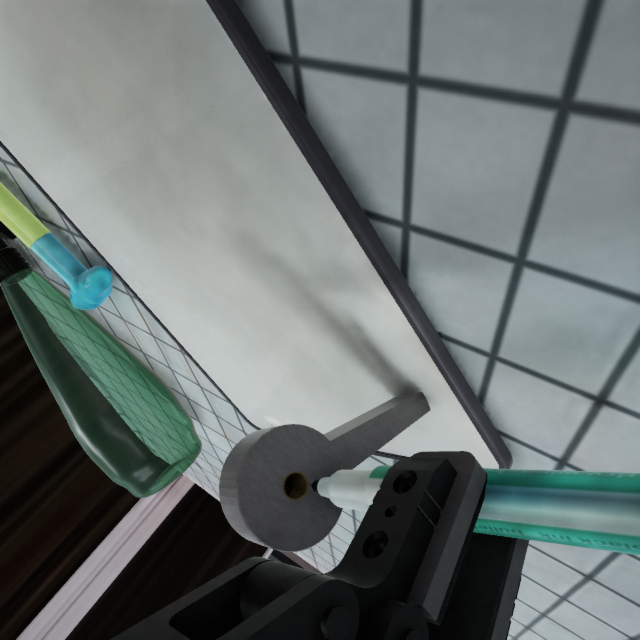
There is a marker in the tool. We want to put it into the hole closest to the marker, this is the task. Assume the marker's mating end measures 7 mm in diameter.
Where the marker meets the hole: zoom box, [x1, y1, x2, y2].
[250, 430, 360, 540]
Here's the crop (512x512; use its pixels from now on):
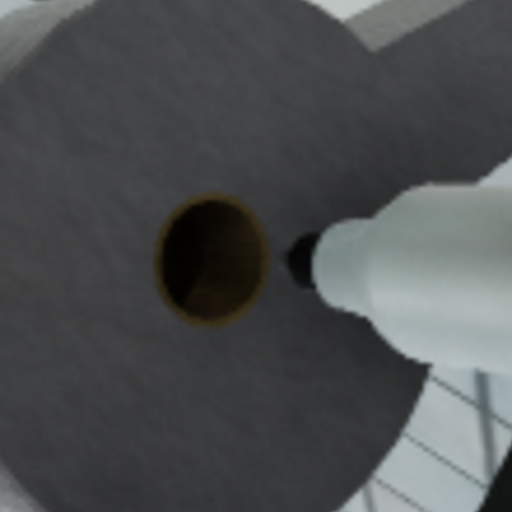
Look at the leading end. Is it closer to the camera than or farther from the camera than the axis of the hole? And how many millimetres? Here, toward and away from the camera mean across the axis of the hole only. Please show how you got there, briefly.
Leading end at (287, 260), hole at (212, 259)
Gap along the axis ≈ 1.8 mm
Pushed straight in, it lands at (276, 259)
Its miss has a component of 64.3 px farther from the camera
Scale that way ≈ 11.65 px/mm
Offset = 64.3 / 11.65 = 5.5 mm
Answer: 5.5 mm farther
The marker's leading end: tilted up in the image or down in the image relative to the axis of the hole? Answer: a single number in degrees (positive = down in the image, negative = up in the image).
0
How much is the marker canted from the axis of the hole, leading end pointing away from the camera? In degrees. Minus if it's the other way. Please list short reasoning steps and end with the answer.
If it were straight, the marker would be seen about 28° from end-on
It's seen about 38° from end-on
Its back end leans 38 - 28 = 10° farther from the camera, so its leading end points closer to the camera
Answer: -10
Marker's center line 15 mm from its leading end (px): (416, 270)
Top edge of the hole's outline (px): (216, 200)
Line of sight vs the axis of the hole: 26°
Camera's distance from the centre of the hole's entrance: 17.9 cm
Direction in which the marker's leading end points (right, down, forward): [-0.63, 0.21, 0.75]
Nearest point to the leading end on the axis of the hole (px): (222, 260)
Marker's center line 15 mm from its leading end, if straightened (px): (385, 266)
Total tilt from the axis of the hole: 11°
